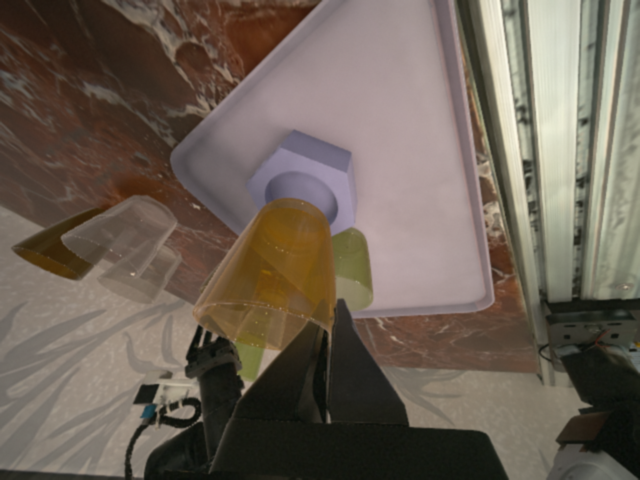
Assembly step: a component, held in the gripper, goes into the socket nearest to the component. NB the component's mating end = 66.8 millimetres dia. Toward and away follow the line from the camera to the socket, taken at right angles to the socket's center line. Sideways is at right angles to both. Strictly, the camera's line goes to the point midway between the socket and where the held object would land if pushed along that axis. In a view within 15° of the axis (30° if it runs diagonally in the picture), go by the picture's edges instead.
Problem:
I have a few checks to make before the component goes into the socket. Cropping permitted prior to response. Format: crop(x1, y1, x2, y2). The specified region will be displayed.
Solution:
crop(200, 90, 440, 330)
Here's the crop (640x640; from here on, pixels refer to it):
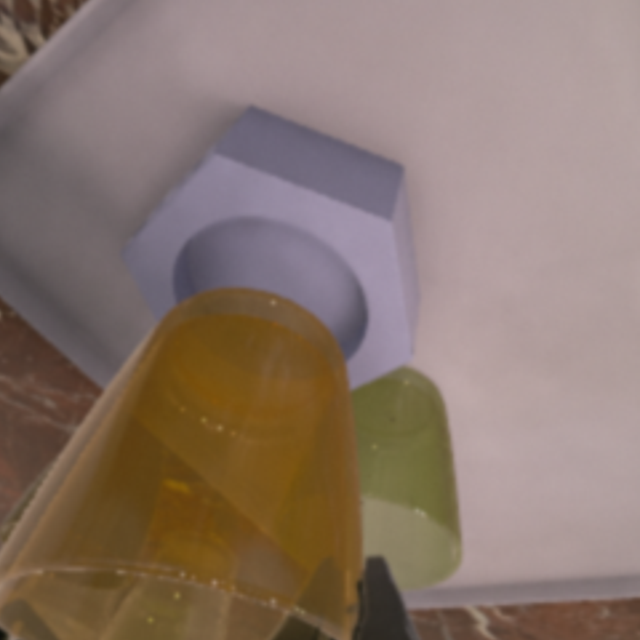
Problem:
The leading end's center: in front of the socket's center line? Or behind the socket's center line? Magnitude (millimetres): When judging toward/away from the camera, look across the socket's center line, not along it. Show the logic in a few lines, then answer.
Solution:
Leading end at (253, 357), socket at (268, 308)
Gap along the axis ≈ 18.9 mm
Pushed straight in, it lands at (267, 321)
Its miss has a component of 12.2 px away from the viewer
Scale that way ≈ 2.14 px/mm
Offset = 12.2 / 2.14 = 5.7 mm
=> 5.7 mm behind
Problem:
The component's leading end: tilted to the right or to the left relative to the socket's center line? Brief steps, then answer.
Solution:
Leading end at (253, 357)
50 mm back along its center line: (219, 486)
If it were straight, that would be at (201, 481)
The difference has a component of 18.2 px to the right
At about 3.72 px/mm, that's 18.2 / 3.72 = 4.9 mm
Its back end leans asin(4.9 / 50) = 6° that way, so its leading end points to the left
=> left
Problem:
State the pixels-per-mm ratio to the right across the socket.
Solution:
2.9
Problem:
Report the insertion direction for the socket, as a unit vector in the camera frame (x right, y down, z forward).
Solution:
[0.20, -0.72, 0.66]
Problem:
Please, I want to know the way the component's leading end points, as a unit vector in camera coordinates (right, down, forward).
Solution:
[0.10, -0.75, 0.65]
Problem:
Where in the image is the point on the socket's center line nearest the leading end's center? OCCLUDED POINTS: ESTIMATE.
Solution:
(253, 344)
